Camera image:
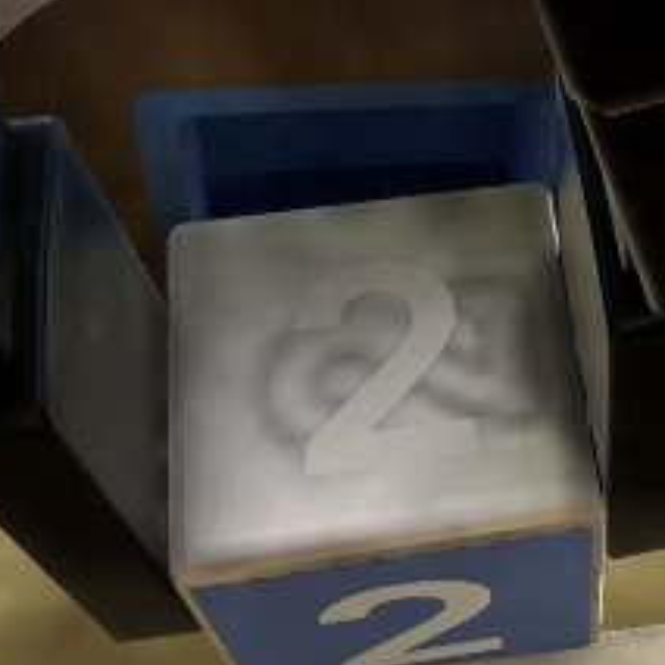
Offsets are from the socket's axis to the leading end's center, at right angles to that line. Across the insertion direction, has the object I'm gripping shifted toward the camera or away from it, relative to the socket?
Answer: It has shifted toward the camera.
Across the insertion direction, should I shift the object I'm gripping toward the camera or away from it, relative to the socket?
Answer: I should shift it away from the camera.
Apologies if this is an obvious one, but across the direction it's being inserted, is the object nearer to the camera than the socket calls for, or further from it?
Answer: nearer
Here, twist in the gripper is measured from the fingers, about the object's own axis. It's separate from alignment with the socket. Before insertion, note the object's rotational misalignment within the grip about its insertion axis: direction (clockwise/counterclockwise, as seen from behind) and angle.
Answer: Clockwise, 1.8°
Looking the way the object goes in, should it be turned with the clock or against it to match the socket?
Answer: With it
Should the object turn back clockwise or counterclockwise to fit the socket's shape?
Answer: clockwise
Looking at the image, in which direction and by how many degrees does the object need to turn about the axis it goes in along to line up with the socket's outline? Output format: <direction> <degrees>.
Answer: clockwise 7.1
